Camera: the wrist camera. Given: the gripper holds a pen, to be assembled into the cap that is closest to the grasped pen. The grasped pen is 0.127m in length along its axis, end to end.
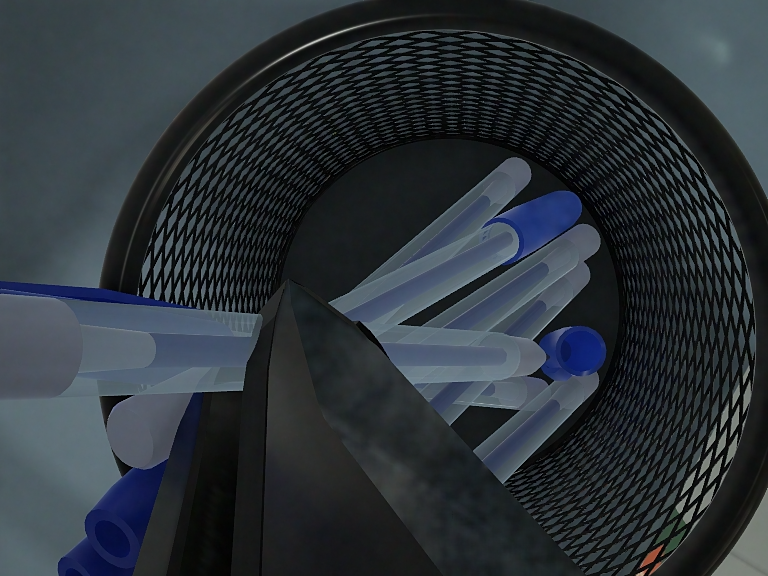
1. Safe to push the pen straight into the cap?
Not yet. Tilt the pen's rear end 25 deg to the right, pivoting on its leading end. Move the pen 6 mm to the right. Then guide it straight in.
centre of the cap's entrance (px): (580, 351)
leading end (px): (548, 357)
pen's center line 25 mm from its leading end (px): (498, 356)
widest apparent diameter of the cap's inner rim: 41 px
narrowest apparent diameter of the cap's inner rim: 40 px
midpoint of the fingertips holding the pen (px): (344, 392)
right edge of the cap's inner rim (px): (601, 351)
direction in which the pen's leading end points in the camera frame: [0.48, 0.07, 0.88]
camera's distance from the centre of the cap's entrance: 17.5 cm
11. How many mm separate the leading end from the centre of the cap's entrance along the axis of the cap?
Unclear from nearly end-on: roughly 0 to 17 mm. A look from the side would settle it.
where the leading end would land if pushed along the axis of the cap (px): (546, 357)
